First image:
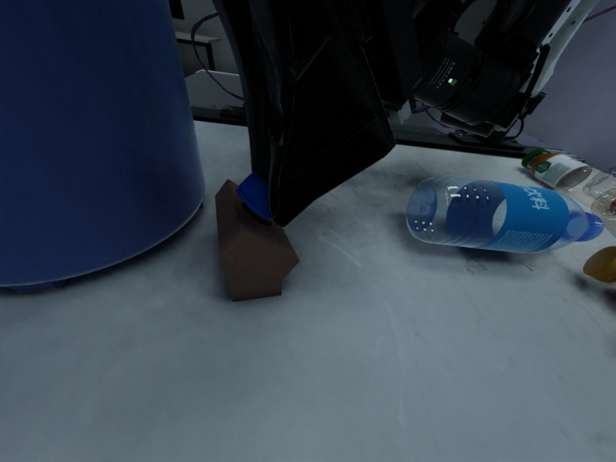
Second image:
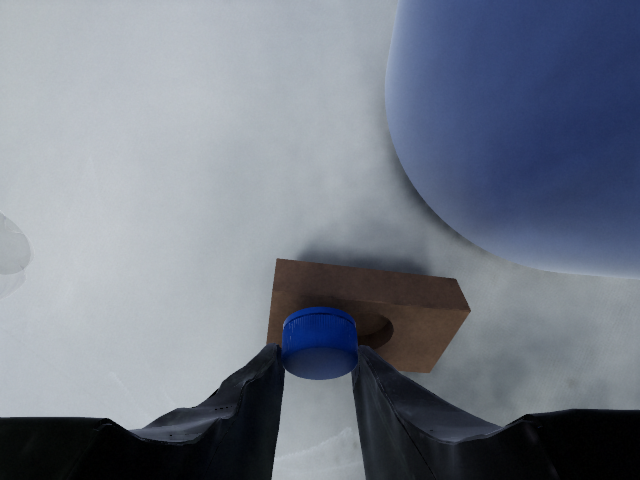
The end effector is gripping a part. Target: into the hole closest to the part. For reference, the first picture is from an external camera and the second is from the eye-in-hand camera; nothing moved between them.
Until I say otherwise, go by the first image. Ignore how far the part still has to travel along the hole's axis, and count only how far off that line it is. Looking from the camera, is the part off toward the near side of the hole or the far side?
Near side

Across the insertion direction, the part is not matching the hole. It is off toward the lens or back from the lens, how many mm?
Toward the lens, 27.9 mm.

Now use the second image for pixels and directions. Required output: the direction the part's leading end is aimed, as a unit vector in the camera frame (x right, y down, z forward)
[-0.01, -0.70, 0.71]

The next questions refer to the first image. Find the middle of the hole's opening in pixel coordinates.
(256, 213)

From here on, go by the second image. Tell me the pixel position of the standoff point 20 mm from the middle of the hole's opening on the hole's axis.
(366, 372)

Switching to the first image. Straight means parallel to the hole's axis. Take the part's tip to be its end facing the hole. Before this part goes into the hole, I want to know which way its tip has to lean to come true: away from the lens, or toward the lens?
Away from the lens

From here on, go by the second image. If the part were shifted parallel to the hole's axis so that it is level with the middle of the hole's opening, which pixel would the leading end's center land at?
(319, 304)

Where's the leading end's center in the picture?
(319, 327)

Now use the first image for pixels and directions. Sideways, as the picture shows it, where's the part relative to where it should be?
Too far left

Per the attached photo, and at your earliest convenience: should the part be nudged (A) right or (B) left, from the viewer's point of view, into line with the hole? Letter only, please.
A

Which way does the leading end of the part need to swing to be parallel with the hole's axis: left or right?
right

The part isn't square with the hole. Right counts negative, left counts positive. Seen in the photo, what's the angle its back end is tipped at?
-6°

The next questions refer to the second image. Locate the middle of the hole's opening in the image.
(361, 333)

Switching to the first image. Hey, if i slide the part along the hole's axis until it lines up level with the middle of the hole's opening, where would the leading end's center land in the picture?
(242, 218)

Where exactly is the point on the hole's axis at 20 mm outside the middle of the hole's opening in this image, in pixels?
(272, 194)

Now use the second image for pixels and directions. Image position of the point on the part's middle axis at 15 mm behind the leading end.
(320, 363)

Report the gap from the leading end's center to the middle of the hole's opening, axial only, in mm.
12.3 mm

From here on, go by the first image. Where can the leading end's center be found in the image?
(253, 204)

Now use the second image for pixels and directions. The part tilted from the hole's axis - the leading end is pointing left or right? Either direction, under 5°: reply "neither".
neither
